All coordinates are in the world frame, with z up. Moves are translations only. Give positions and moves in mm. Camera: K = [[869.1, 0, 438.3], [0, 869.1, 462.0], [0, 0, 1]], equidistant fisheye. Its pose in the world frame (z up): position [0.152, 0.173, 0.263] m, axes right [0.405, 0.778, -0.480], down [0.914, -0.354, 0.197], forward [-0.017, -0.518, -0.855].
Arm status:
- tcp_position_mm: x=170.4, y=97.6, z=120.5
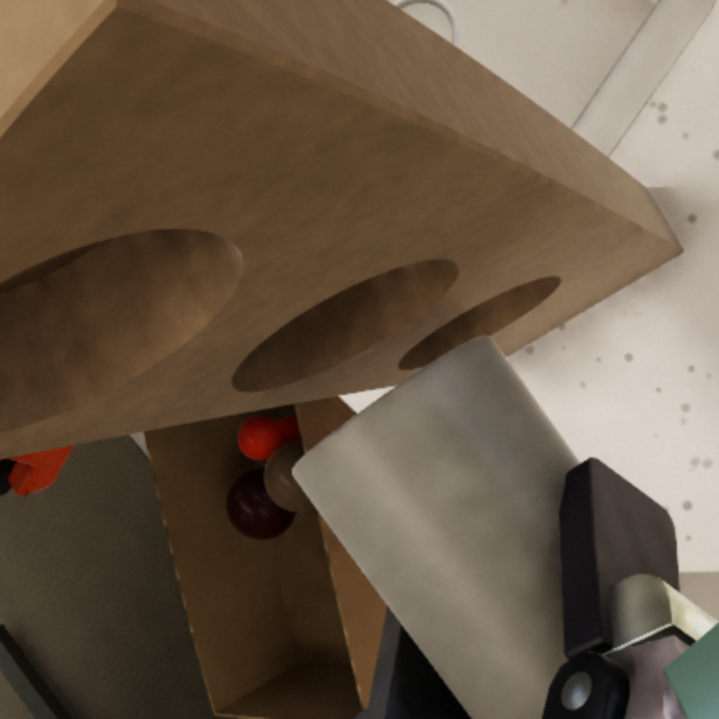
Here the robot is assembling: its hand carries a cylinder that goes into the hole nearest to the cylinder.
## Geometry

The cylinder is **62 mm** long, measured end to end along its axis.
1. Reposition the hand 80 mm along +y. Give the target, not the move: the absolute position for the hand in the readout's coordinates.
x=170.4, y=177.6, z=120.5
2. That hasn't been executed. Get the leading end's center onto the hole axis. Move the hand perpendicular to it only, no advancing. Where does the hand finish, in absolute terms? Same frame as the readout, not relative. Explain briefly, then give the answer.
Now at x=170.4, y=97.6, z=120.5
Move by x=-0.2, y=2.8, z=5.3
x: 170.4 - 0.2 = 170.2
y: 97.6 + 2.8 = 100.4
z: 120.5 + 5.3 = 125.8
Final answer: x=170.2, y=100.4, z=125.8
